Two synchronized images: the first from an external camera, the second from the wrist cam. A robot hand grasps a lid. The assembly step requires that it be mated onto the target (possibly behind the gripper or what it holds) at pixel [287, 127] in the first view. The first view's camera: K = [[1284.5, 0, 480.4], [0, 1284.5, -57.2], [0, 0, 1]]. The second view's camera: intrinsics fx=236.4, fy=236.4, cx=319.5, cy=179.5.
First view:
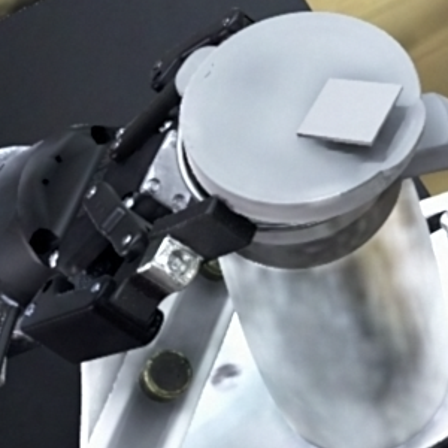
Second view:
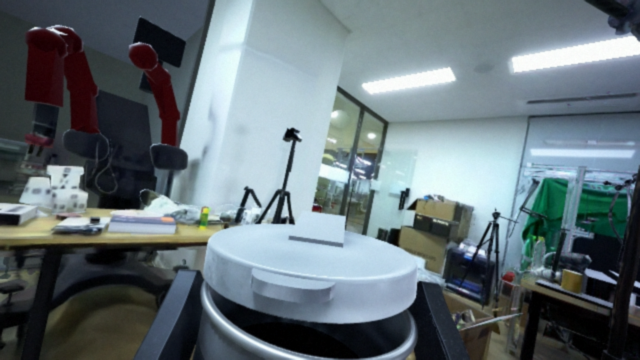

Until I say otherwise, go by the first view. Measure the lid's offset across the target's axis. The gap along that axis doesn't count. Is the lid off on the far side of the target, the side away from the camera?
No
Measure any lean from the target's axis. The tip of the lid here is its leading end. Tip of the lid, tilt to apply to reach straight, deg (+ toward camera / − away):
-4°
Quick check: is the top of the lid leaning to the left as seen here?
No.
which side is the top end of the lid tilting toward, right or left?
right
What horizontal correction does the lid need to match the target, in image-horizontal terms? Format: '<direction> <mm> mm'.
left 6.5 mm
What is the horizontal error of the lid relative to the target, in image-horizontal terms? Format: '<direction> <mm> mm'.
right 6.5 mm
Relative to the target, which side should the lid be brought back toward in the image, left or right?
Left
